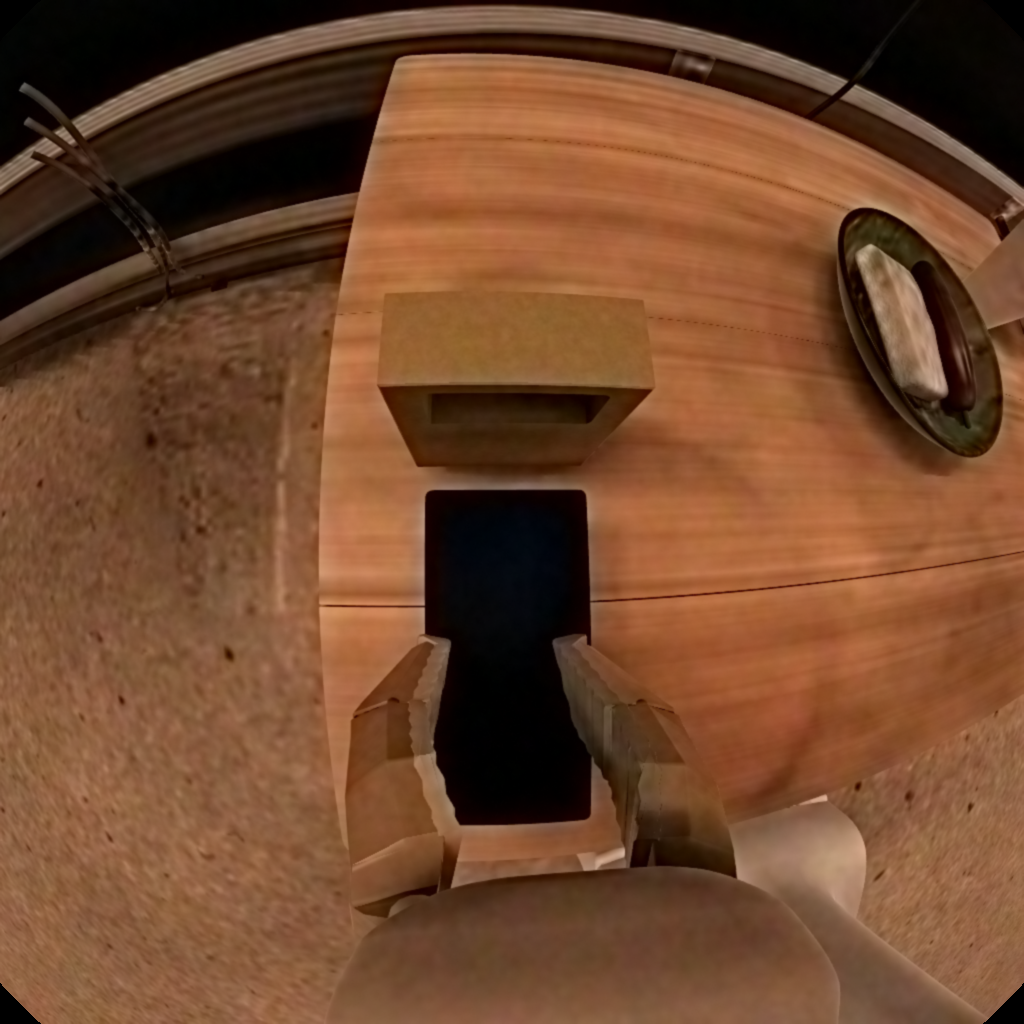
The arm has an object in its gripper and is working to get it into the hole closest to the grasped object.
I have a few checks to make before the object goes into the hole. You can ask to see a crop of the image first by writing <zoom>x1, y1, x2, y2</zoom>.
<zoom>190, 290, 760, 860</zoom>
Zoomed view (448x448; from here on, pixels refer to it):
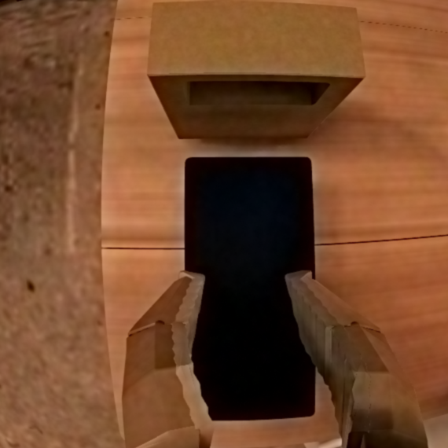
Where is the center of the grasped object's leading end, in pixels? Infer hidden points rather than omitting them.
(247, 161)
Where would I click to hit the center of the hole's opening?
(254, 93)
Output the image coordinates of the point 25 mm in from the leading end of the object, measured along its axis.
(248, 213)
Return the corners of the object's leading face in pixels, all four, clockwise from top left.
(185, 156), (311, 155), (300, 165), (191, 166)
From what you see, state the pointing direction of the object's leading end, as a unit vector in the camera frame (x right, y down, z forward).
[-0.02, -0.99, 0.14]
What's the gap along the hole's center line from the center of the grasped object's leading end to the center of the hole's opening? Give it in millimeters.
24 mm
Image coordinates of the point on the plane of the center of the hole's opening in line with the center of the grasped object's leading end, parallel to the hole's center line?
(246, 113)
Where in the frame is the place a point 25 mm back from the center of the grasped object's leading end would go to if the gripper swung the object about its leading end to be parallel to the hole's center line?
(248, 213)
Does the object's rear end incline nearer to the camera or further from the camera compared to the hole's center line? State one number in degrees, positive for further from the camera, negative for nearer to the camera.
0
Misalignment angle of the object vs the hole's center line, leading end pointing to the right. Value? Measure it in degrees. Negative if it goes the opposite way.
0
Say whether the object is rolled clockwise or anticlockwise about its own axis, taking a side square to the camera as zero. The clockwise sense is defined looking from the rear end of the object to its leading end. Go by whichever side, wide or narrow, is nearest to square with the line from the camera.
clockwise
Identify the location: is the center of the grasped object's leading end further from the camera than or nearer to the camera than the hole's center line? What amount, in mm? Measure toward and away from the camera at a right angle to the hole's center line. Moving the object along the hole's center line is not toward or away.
29 mm further
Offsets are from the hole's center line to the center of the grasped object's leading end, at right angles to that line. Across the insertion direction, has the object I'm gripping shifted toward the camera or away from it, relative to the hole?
It has shifted away from the camera.
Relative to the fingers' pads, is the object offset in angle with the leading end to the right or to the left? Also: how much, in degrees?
2° left
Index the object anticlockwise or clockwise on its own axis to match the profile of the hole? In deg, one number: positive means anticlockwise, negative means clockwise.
-1
